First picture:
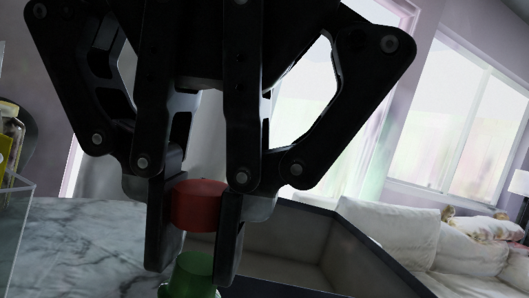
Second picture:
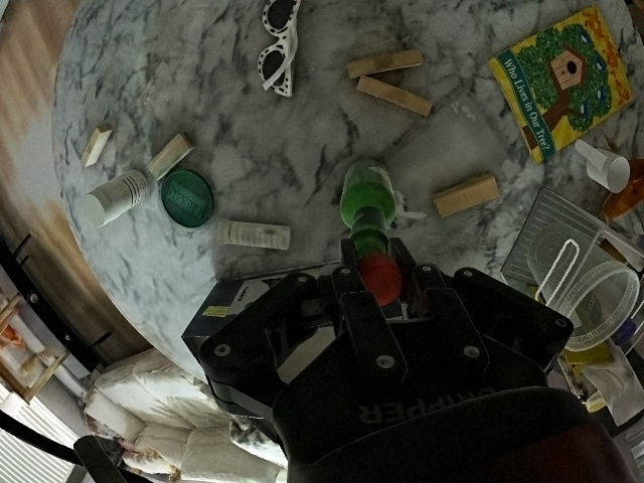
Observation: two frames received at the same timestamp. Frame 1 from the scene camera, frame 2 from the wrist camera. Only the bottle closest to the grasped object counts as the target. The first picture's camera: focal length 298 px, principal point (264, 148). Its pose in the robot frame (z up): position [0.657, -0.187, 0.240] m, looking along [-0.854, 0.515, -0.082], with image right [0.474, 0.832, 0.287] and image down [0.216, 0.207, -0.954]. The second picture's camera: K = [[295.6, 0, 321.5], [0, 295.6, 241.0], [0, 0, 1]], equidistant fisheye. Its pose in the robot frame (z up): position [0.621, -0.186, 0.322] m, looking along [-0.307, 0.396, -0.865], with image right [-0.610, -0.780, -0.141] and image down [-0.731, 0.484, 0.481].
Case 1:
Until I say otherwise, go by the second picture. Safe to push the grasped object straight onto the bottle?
No. Tilt the grasped object's tail end 10° left and 6° away from the camera, pivoting on its leading end. Shift the grasped object 3.6 mm left and 6.3 mm away from the camera. Then guide it straight on.
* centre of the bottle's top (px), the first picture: (199, 262)
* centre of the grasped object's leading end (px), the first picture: (200, 220)
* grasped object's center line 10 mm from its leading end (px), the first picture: (202, 197)
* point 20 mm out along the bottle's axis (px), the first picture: (212, 219)
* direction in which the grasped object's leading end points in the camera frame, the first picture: [-0.11, 0.98, 0.18]
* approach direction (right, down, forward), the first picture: [-0.29, 0.95, 0.08]
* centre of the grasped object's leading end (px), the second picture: (374, 272)
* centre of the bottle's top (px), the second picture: (368, 261)
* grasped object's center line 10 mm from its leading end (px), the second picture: (378, 282)
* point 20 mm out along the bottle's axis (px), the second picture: (368, 281)
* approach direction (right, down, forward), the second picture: [0.14, -0.48, 0.87]
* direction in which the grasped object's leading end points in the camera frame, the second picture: [-0.02, -0.38, 0.92]
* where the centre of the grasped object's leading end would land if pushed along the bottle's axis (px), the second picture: (374, 252)
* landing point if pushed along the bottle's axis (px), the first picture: (187, 266)
